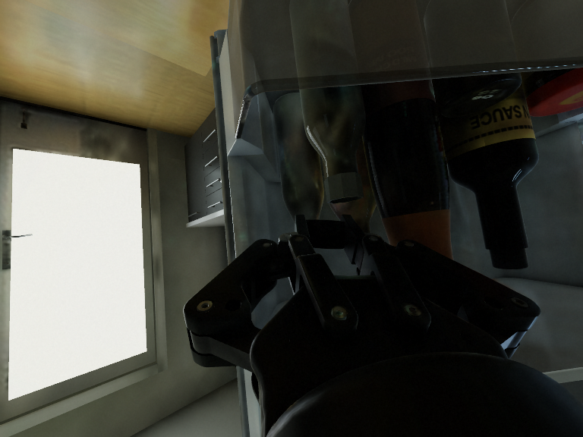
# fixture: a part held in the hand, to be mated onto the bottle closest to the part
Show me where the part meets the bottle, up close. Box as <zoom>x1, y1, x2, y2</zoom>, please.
<zoom>270, 140, 410, 280</zoom>
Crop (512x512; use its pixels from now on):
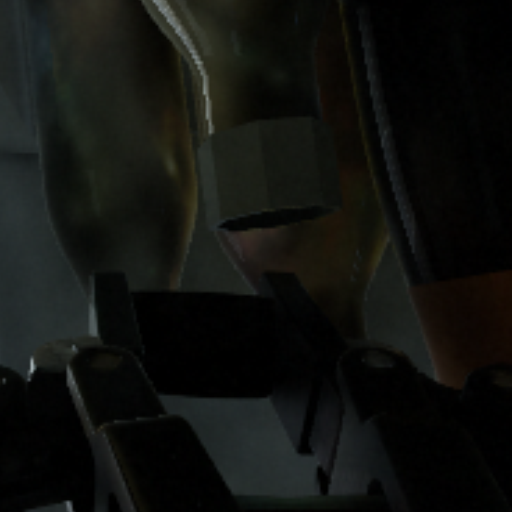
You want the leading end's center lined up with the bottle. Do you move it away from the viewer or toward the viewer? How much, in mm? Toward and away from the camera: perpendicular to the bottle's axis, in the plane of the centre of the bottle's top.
Unclear from this view: probably between 20 mm toward and 4 mm toward. I'd look again from closer, or from another side.
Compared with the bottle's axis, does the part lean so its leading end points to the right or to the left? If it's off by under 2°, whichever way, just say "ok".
Right
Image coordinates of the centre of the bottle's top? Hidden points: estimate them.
(273, 219)
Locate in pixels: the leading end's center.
(200, 294)
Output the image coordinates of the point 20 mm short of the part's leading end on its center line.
(196, 392)
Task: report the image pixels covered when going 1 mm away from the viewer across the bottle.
0.8
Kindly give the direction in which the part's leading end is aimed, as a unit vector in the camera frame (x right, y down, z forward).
[0.05, -1.00, 0.04]
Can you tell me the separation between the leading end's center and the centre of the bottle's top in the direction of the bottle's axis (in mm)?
12 mm
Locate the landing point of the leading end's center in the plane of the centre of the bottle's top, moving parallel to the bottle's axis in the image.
(192, 236)
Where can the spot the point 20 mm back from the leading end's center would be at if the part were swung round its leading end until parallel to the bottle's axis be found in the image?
(213, 392)
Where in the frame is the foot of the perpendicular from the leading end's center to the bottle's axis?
(282, 281)
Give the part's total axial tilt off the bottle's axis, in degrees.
10°
